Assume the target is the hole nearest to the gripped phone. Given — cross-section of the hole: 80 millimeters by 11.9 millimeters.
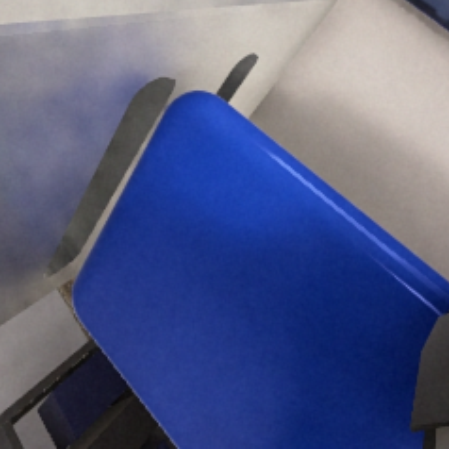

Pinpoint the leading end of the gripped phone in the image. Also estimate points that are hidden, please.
x=118, y=202

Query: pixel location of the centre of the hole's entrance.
x=98, y=196

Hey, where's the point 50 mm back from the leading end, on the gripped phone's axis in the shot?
x=286, y=381

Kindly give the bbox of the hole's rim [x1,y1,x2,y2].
[39, 71, 184, 283]

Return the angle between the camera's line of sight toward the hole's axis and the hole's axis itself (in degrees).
72°

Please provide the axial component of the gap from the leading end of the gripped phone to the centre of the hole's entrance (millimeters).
4.1 mm

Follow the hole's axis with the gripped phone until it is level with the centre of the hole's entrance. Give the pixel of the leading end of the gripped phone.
x=108, y=188

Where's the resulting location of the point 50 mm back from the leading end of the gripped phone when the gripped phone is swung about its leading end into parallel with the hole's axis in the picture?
x=267, y=403

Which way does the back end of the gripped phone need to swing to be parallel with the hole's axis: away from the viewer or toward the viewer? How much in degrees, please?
Away, 2°

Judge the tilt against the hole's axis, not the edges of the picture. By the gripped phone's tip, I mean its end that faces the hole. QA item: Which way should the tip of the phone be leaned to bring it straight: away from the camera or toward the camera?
The tip should be leaned 2° toward the camera.

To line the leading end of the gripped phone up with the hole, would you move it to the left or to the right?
Left

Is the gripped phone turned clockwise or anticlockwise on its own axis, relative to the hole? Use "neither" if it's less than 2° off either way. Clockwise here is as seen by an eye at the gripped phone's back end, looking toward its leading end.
Clockwise

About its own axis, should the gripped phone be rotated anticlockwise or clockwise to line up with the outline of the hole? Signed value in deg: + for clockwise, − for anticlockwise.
-7

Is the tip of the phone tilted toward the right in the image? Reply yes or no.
no

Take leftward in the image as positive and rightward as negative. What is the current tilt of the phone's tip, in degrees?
6°
